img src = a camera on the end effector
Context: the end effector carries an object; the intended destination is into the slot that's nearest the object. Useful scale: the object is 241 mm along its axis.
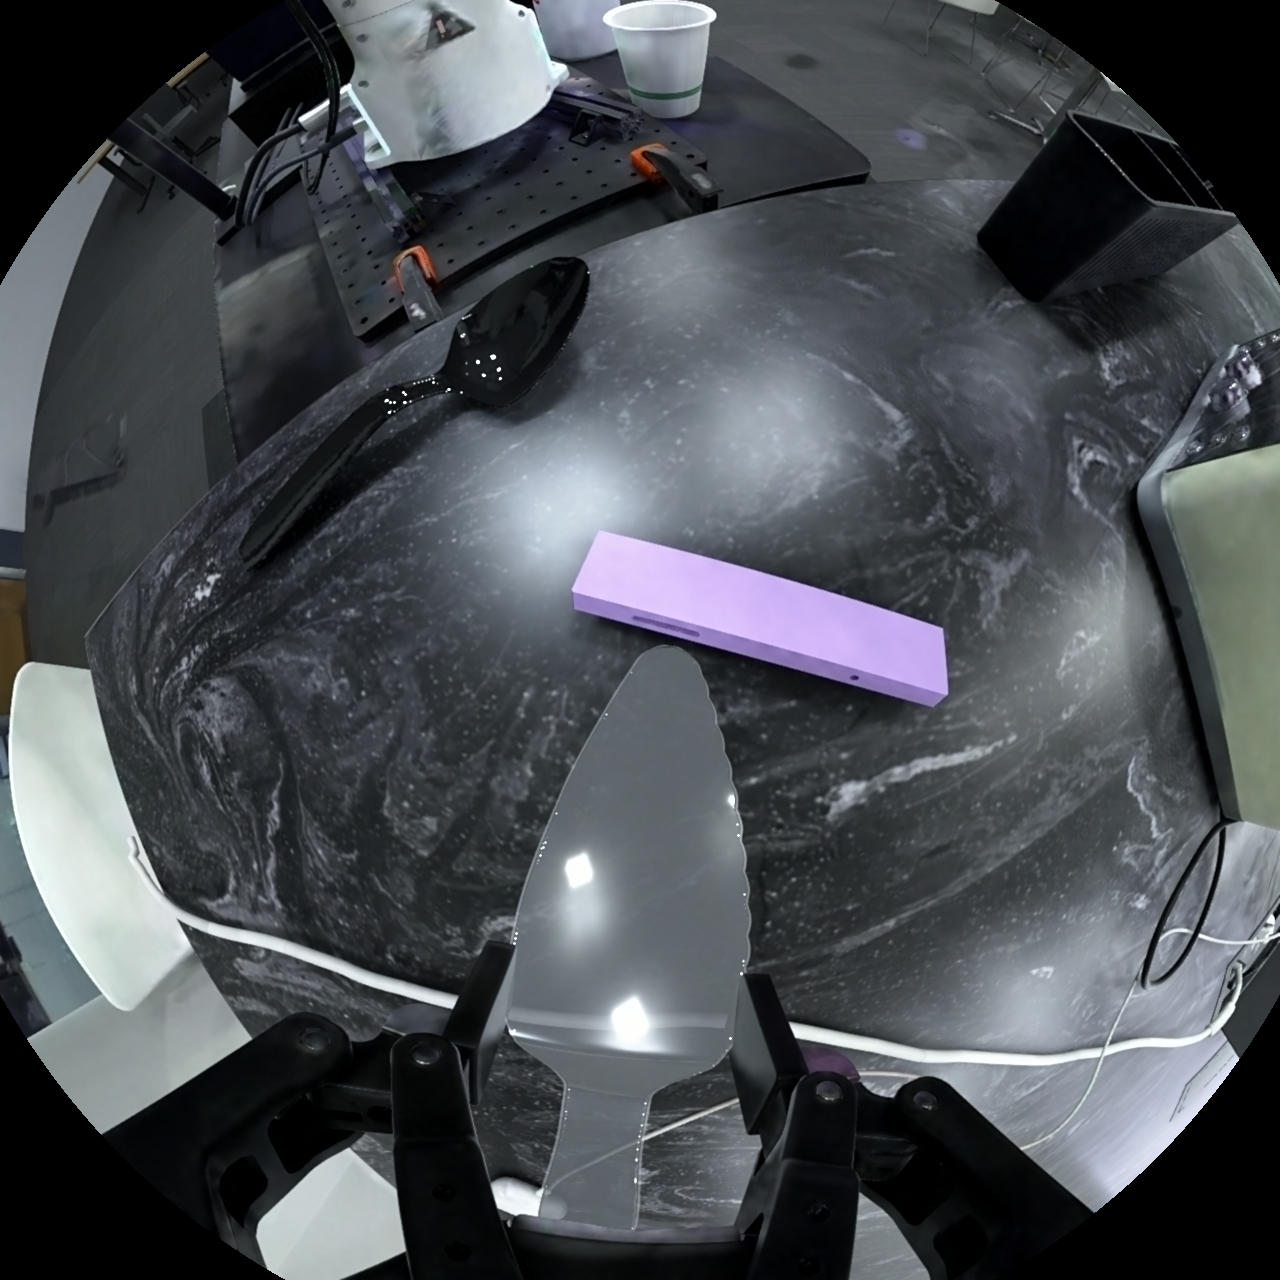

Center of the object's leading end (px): (671, 645)
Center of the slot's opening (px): (665, 625)
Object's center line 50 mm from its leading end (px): (651, 796)
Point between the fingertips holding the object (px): (624, 981)
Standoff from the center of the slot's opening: 8.9 mm
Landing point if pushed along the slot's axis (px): (677, 623)

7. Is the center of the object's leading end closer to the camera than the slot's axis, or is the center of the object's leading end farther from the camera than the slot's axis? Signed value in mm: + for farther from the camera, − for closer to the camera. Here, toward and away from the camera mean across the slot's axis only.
-3.5

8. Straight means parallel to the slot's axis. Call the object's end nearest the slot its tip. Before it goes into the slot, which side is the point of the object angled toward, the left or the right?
It's angled toward the left.

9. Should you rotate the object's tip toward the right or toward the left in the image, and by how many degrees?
Toward the right, 8°
